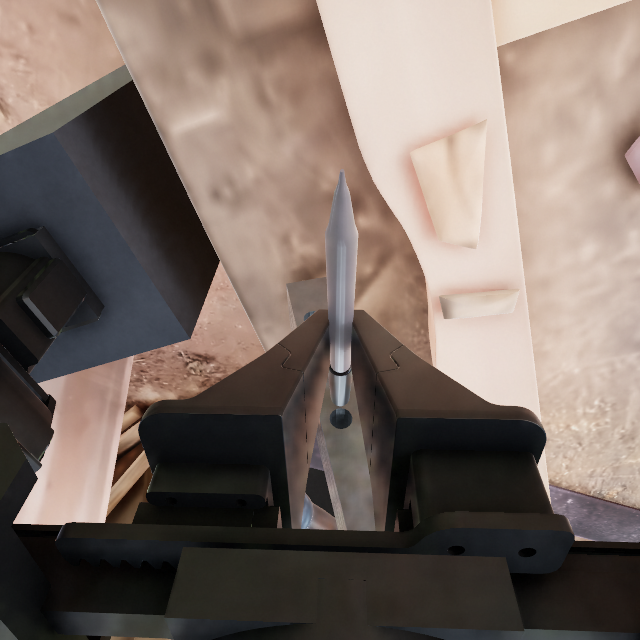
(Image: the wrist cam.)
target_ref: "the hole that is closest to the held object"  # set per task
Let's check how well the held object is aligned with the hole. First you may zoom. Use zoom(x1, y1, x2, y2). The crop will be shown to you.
zoom(270, 330, 400, 460)
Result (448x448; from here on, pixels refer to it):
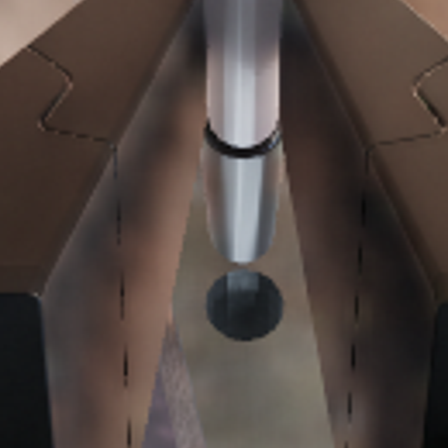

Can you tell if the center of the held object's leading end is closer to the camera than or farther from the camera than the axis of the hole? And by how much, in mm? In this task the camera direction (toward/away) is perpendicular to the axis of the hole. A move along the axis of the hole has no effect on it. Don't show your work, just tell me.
6 mm farther

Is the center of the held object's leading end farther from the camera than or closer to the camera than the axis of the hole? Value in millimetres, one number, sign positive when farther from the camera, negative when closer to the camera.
6

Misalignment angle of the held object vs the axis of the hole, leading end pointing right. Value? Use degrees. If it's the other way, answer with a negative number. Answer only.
0

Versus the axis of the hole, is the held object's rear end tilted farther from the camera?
No

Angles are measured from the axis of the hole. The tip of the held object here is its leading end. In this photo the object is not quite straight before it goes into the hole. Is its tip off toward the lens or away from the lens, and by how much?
Away from the lens, 13°

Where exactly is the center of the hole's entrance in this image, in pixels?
(244,305)

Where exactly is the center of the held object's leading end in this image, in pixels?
(242,234)

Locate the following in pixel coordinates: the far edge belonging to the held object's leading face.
(243,203)

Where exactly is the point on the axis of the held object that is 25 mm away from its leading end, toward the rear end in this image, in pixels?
(242,171)

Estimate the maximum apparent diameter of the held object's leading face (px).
65

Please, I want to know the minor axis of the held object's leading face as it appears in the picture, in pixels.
61

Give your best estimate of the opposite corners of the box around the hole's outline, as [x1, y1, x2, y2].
[204, 269, 284, 341]

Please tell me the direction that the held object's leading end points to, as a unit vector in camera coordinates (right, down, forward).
[0.03, 0.44, 0.90]

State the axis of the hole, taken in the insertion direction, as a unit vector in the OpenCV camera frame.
[0.01, 0.62, 0.78]

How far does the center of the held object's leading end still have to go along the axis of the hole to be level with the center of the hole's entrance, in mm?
8 mm

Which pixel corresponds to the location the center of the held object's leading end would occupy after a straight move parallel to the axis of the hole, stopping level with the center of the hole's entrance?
(240,265)

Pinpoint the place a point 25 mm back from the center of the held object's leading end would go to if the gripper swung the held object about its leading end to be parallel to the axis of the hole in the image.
(245,129)
